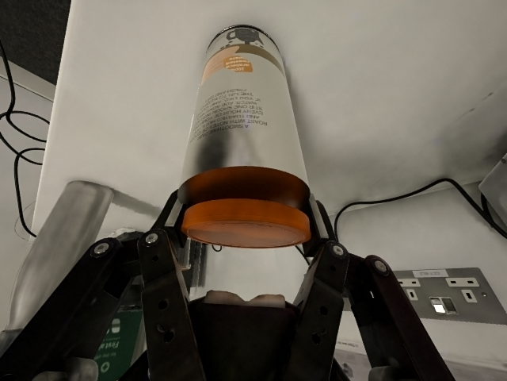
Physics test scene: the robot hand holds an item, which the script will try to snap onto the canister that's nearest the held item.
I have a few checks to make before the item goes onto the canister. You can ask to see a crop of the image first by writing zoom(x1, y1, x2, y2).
zoom(110, 90, 330, 310)
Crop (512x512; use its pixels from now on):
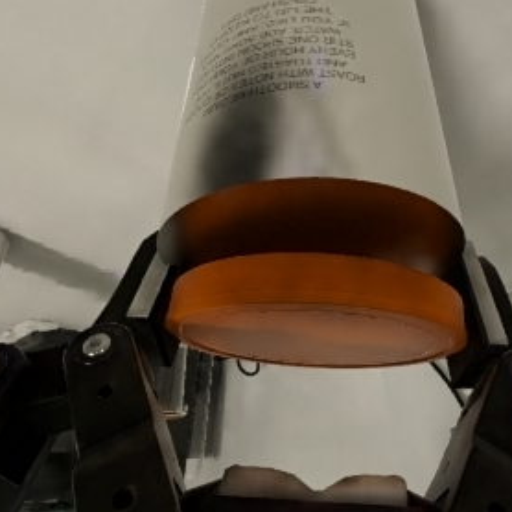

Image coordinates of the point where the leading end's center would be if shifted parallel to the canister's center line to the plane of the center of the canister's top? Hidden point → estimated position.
(318, 286)

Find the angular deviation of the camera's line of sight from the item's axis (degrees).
74°

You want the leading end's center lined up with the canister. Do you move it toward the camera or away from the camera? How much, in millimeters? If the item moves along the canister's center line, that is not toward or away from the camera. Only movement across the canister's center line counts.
toward, 16 mm

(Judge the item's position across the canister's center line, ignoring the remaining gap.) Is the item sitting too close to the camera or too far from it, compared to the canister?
Too far

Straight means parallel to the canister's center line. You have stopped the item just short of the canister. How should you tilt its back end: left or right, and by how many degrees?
Right, 4°

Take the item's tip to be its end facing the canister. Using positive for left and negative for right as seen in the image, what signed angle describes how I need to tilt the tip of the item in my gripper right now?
4°

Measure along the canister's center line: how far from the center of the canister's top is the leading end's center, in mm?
7 mm

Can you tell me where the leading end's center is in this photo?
(318, 310)

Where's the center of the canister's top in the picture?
(314, 263)

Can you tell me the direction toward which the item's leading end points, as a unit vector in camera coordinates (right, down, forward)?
[0.04, -0.89, 0.46]

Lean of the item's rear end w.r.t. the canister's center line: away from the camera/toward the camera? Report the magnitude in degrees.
0°
